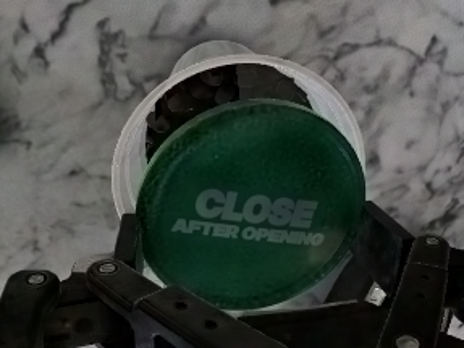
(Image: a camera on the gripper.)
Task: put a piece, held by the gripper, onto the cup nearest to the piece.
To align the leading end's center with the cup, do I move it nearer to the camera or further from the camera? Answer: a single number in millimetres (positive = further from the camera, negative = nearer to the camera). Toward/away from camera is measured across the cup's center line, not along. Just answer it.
-9.3

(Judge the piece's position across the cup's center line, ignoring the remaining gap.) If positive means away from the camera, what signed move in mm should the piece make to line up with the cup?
-9.3 mm

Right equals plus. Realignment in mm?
-1.3 mm

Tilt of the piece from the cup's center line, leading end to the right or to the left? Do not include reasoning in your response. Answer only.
left

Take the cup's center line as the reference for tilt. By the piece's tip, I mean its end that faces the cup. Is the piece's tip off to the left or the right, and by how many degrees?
The left, 4°
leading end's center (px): [252, 211]
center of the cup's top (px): [242, 187]
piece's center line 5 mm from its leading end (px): [255, 218]
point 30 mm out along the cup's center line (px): [253, 234]
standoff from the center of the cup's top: 3.4 mm
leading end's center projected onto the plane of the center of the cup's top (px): [251, 207]
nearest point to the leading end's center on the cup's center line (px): [243, 191]
